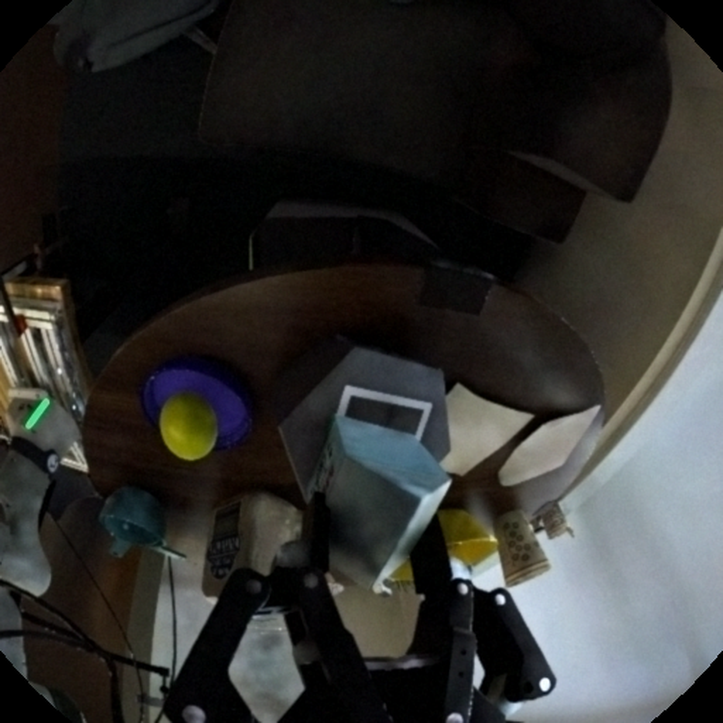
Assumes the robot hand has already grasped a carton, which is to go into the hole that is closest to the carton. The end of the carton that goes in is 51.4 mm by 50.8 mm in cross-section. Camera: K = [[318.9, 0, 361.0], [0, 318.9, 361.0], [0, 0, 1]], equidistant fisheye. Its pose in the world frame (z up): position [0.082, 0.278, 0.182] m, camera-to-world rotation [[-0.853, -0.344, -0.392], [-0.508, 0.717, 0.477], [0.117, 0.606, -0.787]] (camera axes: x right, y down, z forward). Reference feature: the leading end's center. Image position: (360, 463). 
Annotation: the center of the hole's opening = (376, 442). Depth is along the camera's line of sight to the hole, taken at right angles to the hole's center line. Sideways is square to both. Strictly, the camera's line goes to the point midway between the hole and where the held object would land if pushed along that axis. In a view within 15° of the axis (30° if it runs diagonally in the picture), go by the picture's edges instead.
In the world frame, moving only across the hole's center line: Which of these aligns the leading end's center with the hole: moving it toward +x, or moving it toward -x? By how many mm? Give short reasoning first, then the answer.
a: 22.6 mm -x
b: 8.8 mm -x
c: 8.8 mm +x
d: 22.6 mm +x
Move to the right ≈ 15.4 mm, along [-0.51, -0.76, -0.41]
Move away from the viewer ≈ 1.1 mm, along [-0.86, 0.44, 0.24]
x: 15.4 × -0.51 + 1.1 × -0.86 = -8.8 mm
Answer: b
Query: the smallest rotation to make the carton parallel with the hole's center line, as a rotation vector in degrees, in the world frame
[3, -9, -5]
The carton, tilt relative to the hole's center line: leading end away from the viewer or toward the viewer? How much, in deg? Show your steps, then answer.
Leading end at (360, 463)
50 mm back along its center line: (378, 512)
If it were straight, that would be at (398, 512)
The difference has a component of 10.3 px toward the viewer
At about 1.53 px/mm, that's 10.3 / 1.53 = 6.7 mm
Its rear end leans asin(6.7 / 50) = 8° that way, so its leading end points away from the viewer
Answer: Away, 8 degrees
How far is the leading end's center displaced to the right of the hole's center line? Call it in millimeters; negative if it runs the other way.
-15.4
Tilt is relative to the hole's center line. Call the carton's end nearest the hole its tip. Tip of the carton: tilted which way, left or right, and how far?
8° to the right
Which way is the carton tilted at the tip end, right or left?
Right
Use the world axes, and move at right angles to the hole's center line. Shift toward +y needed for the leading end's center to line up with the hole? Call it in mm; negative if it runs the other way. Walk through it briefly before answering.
Move to the right ≈ 15.4 mm, along [-0.51, -0.76, -0.41]
Move away from the viewer ≈ 1.1 mm, along [-0.86, 0.44, 0.24]
y: 15.4 × -0.76 + 1.1 × 0.44 = -11.2 mm
Answer: -11.2
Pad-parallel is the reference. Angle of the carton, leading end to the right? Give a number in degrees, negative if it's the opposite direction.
1
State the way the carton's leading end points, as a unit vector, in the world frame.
[-0.18, 0.43, -0.88]
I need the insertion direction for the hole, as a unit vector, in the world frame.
[0.00, 0.48, -0.88]
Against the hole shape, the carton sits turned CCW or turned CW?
CW
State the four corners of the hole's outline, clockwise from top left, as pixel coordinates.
(350, 394), (424, 409), (398, 481), (326, 475)
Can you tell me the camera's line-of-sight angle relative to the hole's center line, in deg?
34 degrees
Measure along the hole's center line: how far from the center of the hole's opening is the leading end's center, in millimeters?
7.1 mm
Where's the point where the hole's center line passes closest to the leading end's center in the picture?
(381, 447)
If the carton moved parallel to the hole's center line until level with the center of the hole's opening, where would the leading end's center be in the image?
(356, 457)
